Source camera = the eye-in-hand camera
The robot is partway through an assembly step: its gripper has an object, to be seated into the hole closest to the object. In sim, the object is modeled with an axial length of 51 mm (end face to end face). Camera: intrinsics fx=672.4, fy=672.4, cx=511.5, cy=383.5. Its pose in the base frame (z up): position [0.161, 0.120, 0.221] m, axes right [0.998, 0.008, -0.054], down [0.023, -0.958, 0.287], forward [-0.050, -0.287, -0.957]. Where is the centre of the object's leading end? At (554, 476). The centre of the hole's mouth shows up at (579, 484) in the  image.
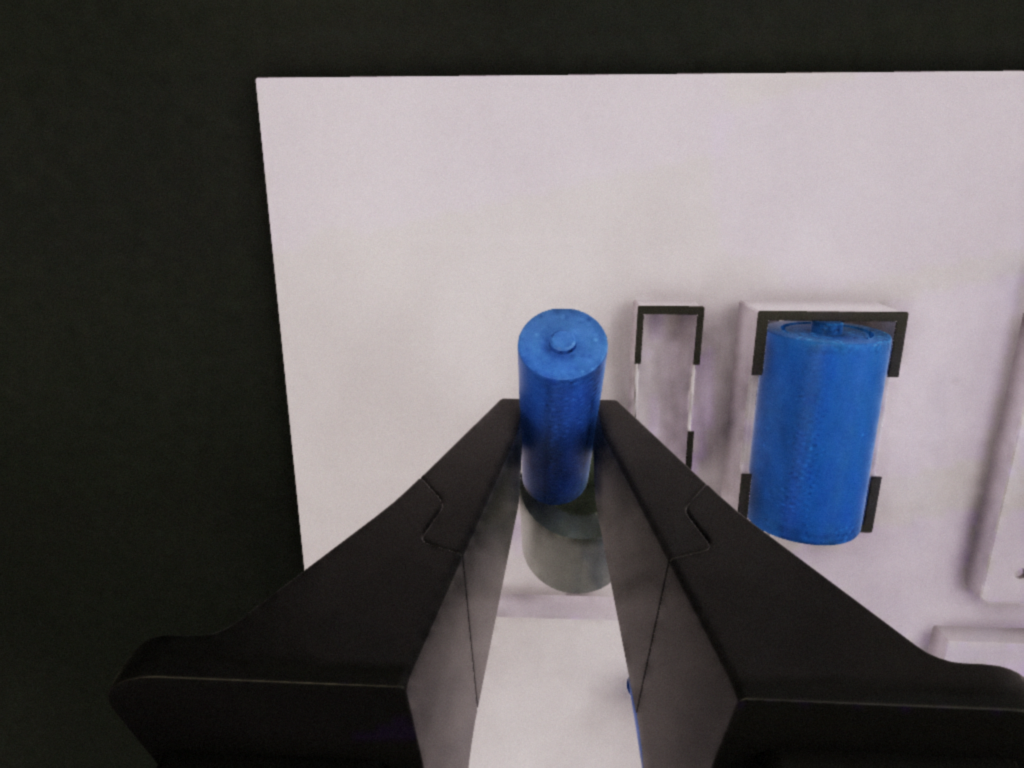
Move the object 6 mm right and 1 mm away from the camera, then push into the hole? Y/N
No. Tilt the object's back end 6° away from the camera, pivoting on its leading end. Then make that move, and push it straight in.

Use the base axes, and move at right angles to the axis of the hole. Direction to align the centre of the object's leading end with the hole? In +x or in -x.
+x

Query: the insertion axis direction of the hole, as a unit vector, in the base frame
[0.01, -0.83, -0.56]

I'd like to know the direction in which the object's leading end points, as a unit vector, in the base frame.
[0.01, -0.76, -0.65]

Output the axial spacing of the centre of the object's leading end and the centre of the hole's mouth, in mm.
4 mm

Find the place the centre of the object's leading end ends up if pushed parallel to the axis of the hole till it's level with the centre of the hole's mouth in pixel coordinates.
(554, 485)

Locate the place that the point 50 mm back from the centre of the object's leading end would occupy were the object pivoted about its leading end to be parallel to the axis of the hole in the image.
(559, 315)
